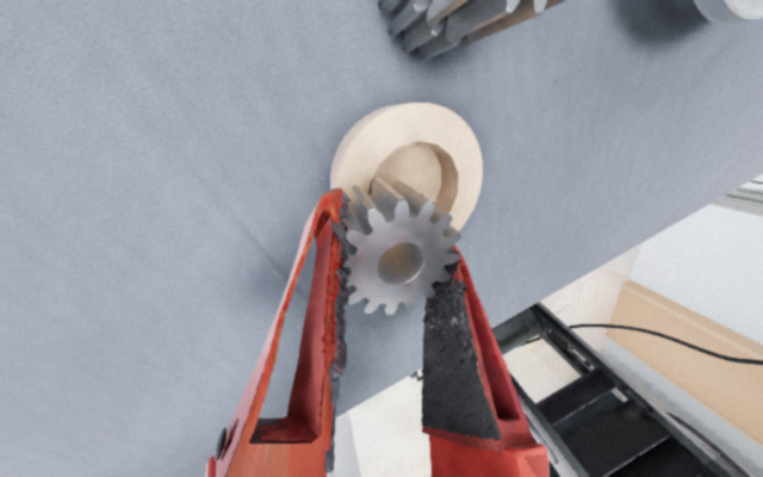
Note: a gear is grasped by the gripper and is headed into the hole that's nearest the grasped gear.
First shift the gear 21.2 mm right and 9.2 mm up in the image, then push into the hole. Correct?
Yes. It's already straight, so go ahead.
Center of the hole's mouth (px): x=415, y=194
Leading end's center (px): x=379, y=230
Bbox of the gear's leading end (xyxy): [326, 177, 426, 273]
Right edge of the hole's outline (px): x=458, y=190
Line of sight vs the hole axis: 31°
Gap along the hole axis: 12.3 mm
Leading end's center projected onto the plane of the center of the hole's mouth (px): x=371, y=218
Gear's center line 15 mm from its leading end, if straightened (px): x=391, y=248
